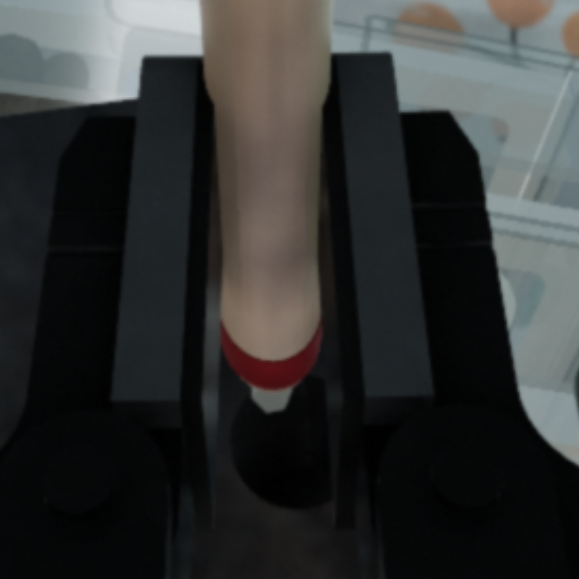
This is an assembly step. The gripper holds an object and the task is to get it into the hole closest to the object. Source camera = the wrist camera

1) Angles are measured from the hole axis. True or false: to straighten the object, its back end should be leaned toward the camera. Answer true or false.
false
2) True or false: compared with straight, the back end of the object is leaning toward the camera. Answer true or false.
true
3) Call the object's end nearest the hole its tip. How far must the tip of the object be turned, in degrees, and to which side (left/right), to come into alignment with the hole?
3 degrees, right
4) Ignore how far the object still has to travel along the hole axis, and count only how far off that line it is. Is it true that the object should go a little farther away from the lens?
No
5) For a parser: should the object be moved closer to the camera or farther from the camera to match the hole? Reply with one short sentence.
It should be moved closer to the camera.
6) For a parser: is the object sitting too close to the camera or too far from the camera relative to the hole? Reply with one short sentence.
It is too far from the camera.
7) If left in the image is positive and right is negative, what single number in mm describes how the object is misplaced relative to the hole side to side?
+2.4 mm
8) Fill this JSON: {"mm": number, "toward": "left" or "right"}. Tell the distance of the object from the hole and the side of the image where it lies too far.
{"mm": 2.4, "toward": "left"}
